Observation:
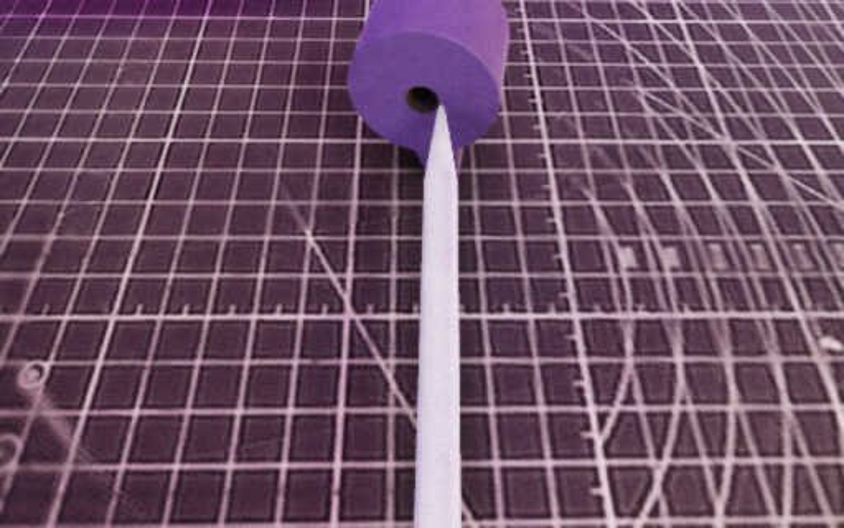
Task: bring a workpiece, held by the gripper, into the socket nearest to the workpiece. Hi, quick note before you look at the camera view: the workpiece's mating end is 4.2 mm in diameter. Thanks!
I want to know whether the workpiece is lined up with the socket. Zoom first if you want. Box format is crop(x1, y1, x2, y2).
crop(360, 60, 530, 230)
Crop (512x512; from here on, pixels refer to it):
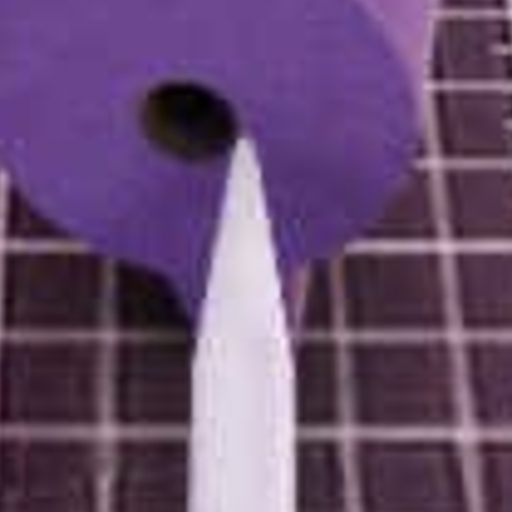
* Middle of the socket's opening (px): (187, 122)
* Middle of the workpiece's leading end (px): (244, 141)
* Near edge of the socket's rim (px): (195, 84)
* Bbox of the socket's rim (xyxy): [140, 83, 235, 160]
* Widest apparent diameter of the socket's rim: 98 px
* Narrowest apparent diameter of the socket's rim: 74 px
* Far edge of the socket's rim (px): (180, 158)
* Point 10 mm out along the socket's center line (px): (160, 231)
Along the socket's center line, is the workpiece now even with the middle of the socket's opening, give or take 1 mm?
Yes
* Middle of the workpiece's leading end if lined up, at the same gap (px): (185, 131)
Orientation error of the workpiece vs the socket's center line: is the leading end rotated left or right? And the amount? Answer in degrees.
9° left
